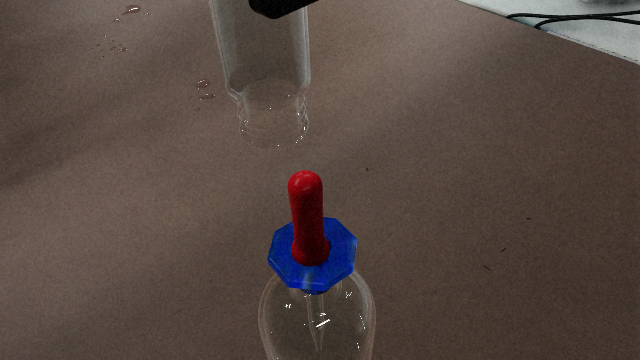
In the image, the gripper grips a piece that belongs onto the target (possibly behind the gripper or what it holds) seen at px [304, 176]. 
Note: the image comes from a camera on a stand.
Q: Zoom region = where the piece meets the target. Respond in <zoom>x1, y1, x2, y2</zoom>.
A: <zoom>180, 20, 390, 230</zoom>
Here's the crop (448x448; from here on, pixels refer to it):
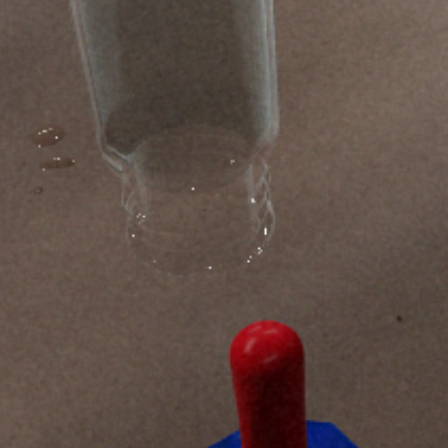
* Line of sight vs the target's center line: 46 deg
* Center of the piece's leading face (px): [201, 232]
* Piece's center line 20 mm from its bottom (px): [187, 122]
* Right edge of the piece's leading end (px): [274, 224]
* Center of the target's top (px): [265, 333]
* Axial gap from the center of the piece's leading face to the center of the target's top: 16.7 mm
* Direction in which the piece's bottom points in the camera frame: [0.04, 0.72, 0.70]
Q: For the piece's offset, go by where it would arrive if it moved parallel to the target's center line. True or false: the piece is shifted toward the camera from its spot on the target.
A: False
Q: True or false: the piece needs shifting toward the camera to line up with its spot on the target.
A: True
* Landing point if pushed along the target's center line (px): [211, 310]
